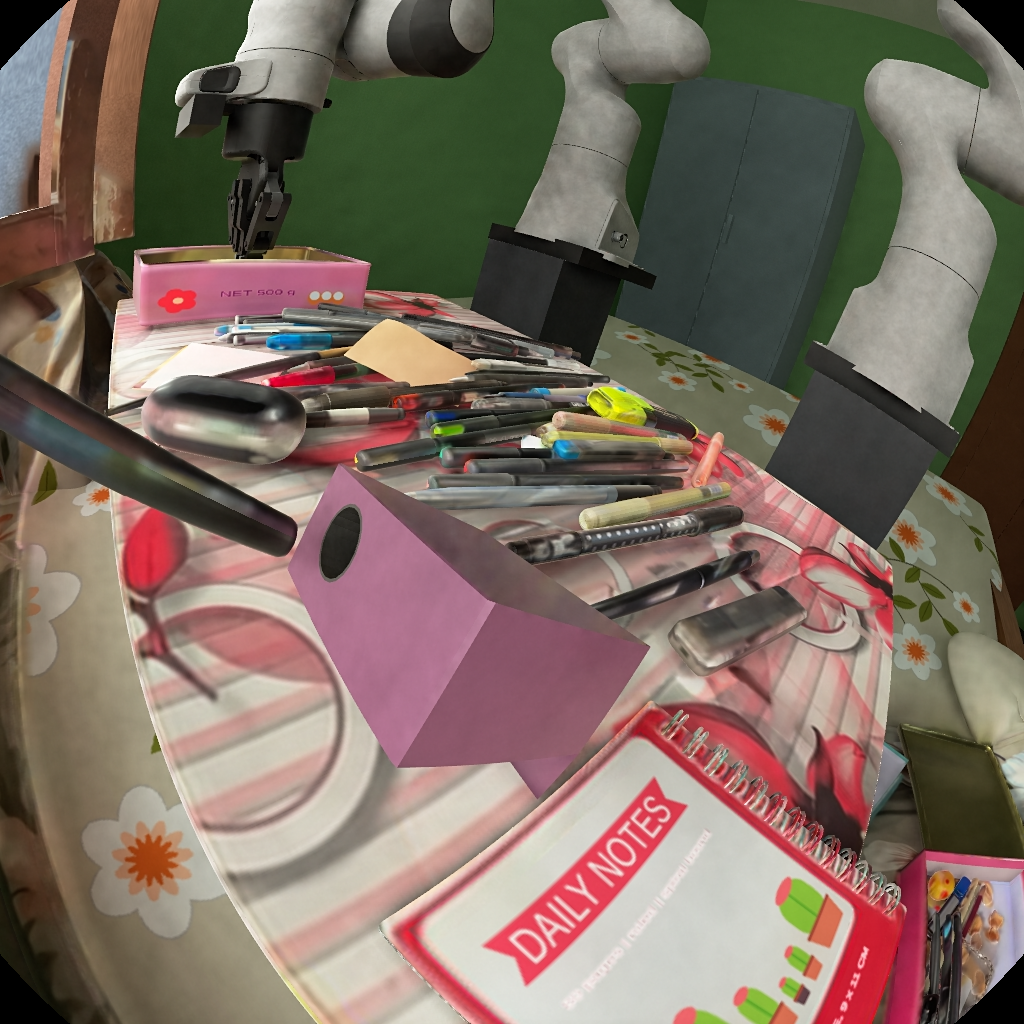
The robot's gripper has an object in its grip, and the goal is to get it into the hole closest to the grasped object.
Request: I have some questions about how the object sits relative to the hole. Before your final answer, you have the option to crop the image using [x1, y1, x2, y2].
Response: [130, 370, 430, 670]
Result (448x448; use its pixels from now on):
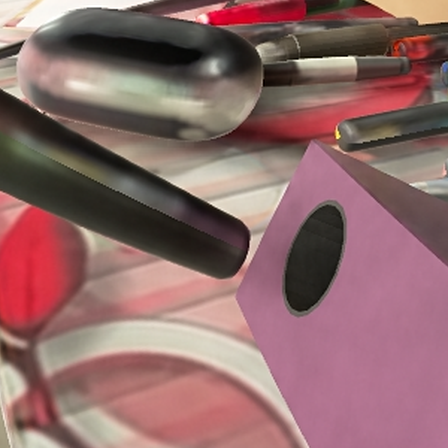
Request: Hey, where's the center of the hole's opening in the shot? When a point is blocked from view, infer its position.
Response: [312, 257]
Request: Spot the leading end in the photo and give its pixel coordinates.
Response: [240, 254]
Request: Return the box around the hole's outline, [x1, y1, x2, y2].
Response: [285, 204, 343, 311]
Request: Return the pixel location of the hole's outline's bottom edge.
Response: [294, 311]
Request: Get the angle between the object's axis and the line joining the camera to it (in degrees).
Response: 69
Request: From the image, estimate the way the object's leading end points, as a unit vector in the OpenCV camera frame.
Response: [0.61, 0.39, 0.69]
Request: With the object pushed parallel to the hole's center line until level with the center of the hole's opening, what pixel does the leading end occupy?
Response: [300, 276]
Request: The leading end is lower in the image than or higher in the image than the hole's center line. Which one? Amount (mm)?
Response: 2.6 mm lower
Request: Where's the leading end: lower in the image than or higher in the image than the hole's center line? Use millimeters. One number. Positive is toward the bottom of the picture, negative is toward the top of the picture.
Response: 2.6
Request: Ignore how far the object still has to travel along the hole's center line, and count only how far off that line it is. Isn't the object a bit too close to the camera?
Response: No
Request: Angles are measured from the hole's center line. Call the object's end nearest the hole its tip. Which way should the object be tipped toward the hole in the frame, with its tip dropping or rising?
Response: rising
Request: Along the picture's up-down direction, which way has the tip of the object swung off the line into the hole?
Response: Downward
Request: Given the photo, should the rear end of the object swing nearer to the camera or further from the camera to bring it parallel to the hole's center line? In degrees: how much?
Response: 1 degree further
